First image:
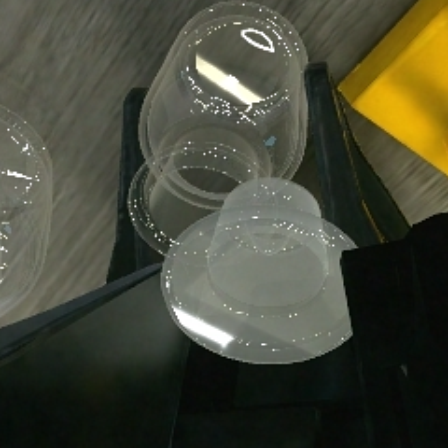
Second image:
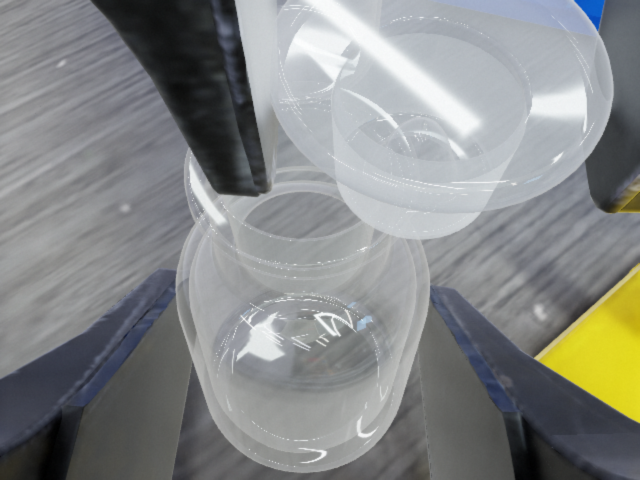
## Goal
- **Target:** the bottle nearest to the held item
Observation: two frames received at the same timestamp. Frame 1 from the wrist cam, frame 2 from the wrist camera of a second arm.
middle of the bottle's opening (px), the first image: (201, 213)
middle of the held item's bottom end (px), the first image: (271, 217)
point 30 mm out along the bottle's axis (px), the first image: (173, 323)
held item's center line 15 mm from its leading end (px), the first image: (267, 268)
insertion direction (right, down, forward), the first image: [0.07, -0.49, 0.87]
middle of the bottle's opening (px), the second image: (301, 165)
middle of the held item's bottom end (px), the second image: (413, 172)
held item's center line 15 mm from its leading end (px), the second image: (430, 97)
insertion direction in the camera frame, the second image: [-0.01, 0.53, 0.85]
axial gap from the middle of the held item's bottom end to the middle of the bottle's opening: 2 mm
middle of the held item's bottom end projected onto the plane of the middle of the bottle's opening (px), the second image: (411, 180)
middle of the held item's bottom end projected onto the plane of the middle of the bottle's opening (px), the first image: (271, 212)
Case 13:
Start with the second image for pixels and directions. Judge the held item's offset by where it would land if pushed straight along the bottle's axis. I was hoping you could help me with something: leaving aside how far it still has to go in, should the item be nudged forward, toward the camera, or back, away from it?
back
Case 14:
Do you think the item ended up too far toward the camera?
Yes
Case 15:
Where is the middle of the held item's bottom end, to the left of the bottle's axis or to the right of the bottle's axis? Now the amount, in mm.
15 mm right
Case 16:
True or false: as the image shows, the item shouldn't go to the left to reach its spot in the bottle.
False
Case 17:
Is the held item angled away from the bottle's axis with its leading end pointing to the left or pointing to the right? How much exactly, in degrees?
1° left
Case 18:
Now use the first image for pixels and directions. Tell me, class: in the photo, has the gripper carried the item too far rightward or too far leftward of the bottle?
It has carried it too far rightward.
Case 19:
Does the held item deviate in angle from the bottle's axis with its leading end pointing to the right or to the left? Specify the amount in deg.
1° left
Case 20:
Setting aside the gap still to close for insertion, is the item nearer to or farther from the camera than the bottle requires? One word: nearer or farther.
nearer
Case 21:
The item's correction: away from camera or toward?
Away from the camera.
